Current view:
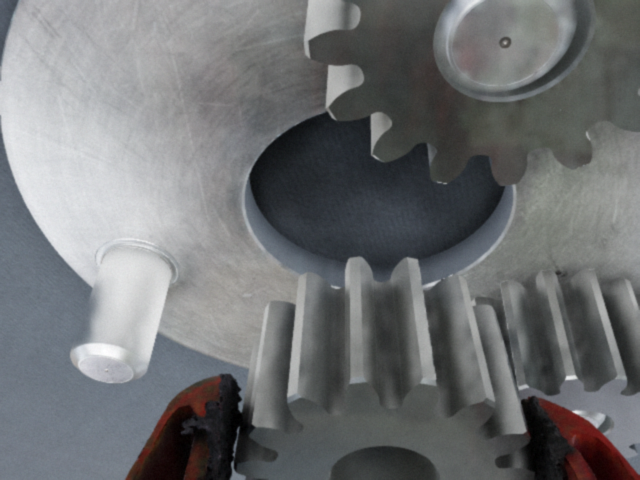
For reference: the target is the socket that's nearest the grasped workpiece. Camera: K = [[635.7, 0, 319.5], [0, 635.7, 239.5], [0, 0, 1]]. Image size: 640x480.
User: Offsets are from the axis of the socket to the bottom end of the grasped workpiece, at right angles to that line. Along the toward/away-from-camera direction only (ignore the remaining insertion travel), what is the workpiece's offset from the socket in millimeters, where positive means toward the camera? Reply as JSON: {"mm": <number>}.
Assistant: {"mm": -7.5}
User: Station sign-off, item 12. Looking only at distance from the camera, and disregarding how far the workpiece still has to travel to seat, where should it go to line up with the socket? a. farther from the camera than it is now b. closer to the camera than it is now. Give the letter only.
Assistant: b
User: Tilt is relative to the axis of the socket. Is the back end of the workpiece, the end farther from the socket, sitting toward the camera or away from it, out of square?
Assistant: Toward the camera
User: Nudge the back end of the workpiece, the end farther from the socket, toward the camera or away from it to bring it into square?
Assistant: Away from it
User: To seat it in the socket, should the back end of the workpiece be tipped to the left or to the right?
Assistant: left
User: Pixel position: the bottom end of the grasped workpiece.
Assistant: [376, 351]
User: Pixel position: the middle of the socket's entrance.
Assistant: [376, 213]
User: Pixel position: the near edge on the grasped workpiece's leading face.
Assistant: [374, 253]
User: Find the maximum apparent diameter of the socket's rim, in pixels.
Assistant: 269 px
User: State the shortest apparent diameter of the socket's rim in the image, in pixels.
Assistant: 185 px
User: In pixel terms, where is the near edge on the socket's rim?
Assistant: [375, 104]
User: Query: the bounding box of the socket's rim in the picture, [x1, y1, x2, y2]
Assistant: [245, 106, 513, 292]
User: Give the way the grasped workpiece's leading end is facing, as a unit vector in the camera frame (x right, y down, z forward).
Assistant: [0.03, -0.58, 0.81]
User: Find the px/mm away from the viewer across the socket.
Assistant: 3.6
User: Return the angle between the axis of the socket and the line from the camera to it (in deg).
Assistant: 47°
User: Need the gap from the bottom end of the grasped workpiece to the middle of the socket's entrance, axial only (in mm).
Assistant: 25.8 mm
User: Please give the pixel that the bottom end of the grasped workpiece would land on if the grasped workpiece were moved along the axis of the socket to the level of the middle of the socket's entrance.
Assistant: [375, 239]
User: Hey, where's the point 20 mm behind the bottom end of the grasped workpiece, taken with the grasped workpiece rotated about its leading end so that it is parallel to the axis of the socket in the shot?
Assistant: [378, 465]
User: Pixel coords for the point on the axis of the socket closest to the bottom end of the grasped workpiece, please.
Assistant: [378, 327]
